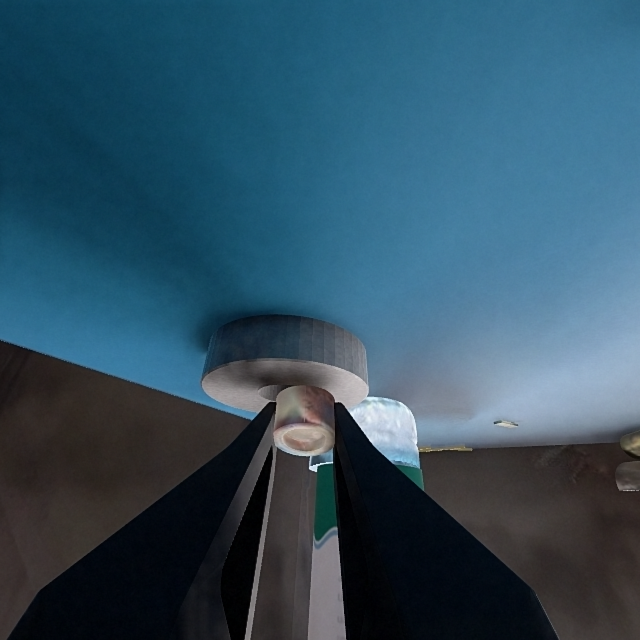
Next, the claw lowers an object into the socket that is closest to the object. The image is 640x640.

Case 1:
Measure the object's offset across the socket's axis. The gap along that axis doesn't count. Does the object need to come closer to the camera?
No.
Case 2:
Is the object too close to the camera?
Yes.
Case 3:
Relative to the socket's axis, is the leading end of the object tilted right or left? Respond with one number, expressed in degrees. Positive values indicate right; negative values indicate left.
1
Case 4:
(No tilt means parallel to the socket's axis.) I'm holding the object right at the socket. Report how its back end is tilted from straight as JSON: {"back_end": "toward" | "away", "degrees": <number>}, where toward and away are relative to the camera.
{"back_end": "toward", "degrees": 14}
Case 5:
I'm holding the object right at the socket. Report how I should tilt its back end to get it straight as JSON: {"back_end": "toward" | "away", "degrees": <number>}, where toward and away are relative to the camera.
{"back_end": "away", "degrees": 14}
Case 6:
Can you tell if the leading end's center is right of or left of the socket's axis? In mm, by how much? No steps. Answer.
Right, 7.8 mm
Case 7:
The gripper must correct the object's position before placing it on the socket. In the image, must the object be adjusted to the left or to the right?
To the left
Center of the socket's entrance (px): (286, 394)
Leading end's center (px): (305, 401)
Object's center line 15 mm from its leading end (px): (303, 441)
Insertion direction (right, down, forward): [0.02, -0.85, 0.53]
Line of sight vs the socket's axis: 72°
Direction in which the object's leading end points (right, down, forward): [0.01, -0.69, 0.73]
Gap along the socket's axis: 5.6 mm
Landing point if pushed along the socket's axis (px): (306, 387)
